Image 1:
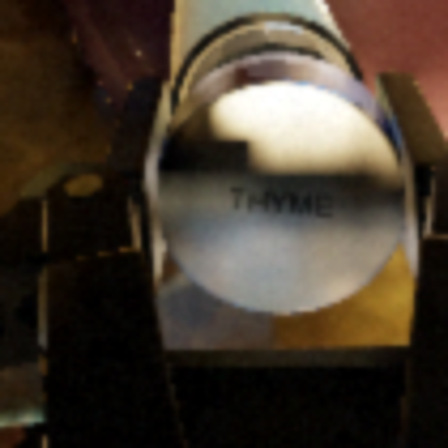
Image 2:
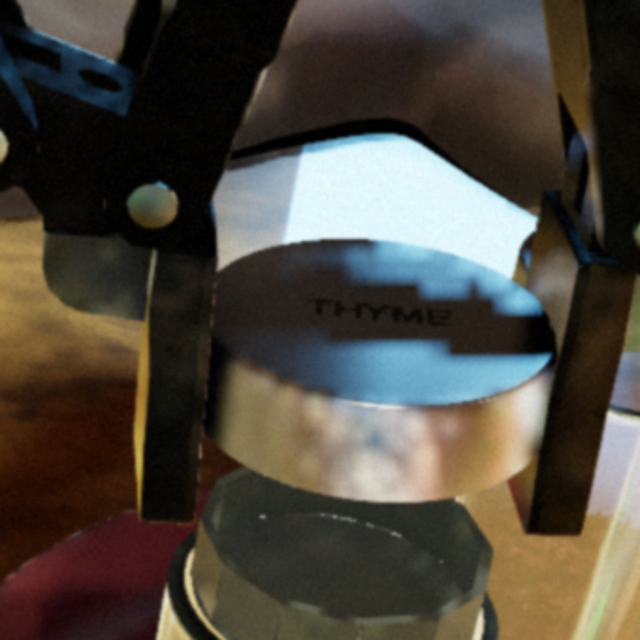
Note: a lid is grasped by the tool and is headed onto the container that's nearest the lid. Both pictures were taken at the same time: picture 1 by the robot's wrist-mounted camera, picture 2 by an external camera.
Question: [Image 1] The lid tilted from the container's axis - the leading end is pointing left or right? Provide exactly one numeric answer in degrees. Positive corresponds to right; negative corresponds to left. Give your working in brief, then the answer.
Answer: Leading end at [278, 165]
10 mm back along its center line: [280, 193]
If it were straight, that would be at [285, 194]
The difference has a component of 5.0 px left
At about 5.85 px/mm, that's 5.0 / 5.85 = 0.9 mm
Its tail end leans asin(0.9 / 10) = 5° that way, so its leading end points right
=> 5
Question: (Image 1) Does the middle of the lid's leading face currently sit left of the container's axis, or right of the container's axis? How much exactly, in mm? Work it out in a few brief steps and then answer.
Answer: Leading end at [278, 165], container at [273, 128]
Gap along the axis ≈ 17.8 mm
Pushed straight on, it lands at [269, 121]
Its miss has a component of 2.6 px left
Scale that way ≈ 4.87 px/mm
Offset = 2.6 / 4.87 = 0.5 mm
=> Left, 0.5 mm
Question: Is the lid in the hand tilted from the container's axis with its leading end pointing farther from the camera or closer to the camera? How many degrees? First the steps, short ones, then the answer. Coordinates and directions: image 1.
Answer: Leading end at [278, 165]
10 mm back along its center line: [280, 193]
If it were straight, that would be at [285, 194]
The difference has a component of 2.0 px closer to the camera
At about 5.27 px/mm, that's 2.0 / 5.27 = 0.4 mm
Its tail end leans asin(0.4 / 10) = 2° that way, so its leading end points farther from the camera
=> Farther, 2°
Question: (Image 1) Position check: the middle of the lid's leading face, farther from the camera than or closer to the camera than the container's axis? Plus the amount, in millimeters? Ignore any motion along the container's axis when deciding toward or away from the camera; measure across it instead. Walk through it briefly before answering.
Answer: Image 1: leading end at [278, 165], container at [273, 128]
Image 2: leading end at [368, 406], container at [348, 533]
Let g be the gap along the axis, d the offset away from image 1's camera, and s the offset to the right in image 1
s ≈ -0.5 mm
In image 1 it looks 6.6 mm out along the axis: 0.45 g + 0.89 d = 6.6
In image 2 it looks 15.6 mm out along the axis: 0.83 g - 0.51 d + 0.21 s = 15.6
Solving: g = 17.9 mm, d = -1.6 mm
=> Closer, 1.6 mm
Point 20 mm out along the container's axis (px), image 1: [285, 178]
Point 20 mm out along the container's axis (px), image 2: [379, 398]
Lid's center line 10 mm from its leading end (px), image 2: [376, 334]
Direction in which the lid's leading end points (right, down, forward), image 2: [-0.08, 0.85, 0.53]
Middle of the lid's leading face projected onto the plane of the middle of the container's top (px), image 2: [340, 526]
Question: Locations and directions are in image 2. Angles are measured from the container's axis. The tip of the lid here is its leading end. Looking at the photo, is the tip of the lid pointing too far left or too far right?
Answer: It's pointing too far right.
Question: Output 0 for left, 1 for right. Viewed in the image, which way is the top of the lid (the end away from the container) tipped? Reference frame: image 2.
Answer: 0
